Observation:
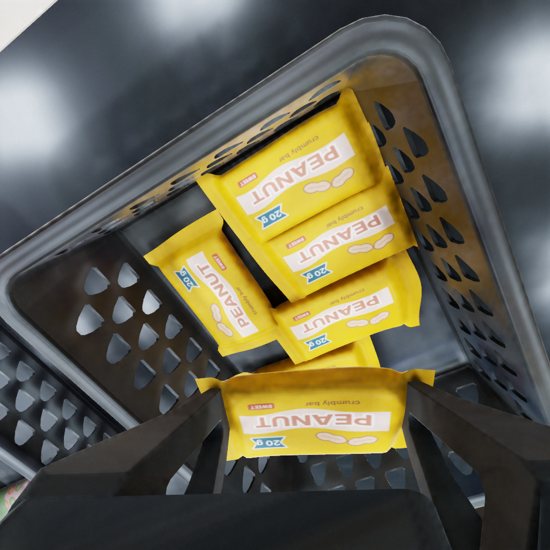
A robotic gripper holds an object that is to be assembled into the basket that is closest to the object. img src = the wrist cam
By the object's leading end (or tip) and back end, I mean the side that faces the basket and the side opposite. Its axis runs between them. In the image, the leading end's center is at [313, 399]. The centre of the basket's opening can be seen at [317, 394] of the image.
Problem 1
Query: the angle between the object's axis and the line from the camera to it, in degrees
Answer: 47.3 degrees
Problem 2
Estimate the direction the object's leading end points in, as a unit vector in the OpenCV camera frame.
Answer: [0.06, -0.50, 0.87]
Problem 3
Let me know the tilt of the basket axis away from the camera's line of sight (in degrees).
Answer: 47.0 degrees
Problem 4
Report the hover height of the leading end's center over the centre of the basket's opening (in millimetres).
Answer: 3 mm
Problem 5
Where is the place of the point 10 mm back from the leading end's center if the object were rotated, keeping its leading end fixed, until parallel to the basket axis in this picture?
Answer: [314, 422]
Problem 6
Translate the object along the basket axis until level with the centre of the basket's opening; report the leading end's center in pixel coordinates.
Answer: [312, 392]
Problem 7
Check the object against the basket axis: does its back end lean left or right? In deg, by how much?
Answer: left, 1.2 degrees
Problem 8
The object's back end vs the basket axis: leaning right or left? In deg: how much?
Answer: left, 1.2 degrees
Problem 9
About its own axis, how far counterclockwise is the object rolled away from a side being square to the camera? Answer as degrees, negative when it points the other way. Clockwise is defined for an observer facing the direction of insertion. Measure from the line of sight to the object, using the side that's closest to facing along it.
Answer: +2.6
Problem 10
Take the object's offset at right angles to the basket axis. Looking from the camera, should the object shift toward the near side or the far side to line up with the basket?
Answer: Far side
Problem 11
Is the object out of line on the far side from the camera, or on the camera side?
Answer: On the camera side, 1 mm.
